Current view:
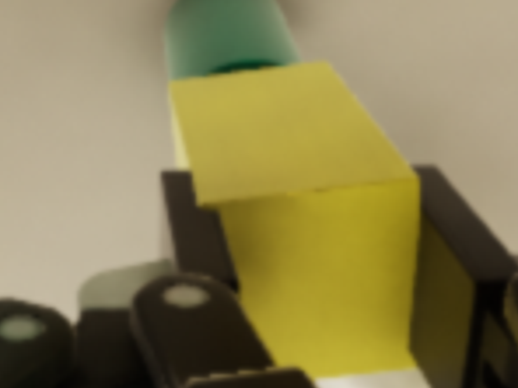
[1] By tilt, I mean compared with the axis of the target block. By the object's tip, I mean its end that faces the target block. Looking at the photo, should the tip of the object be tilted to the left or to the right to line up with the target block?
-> To the right.

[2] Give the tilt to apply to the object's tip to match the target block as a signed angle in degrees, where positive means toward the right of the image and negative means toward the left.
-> +3°

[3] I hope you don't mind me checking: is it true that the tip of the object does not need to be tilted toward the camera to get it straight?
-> No

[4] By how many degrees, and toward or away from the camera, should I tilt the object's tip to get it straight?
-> 4 degrees, toward the camera.

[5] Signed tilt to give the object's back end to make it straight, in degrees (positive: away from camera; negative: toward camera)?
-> +4°

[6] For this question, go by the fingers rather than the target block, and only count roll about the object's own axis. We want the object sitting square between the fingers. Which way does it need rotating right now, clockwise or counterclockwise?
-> It needs rotating clockwise, by 7°.

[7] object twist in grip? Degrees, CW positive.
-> -7°

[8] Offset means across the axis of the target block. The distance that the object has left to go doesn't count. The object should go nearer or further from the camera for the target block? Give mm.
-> Nearer, 1.6 mm.

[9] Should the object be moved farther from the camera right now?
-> No
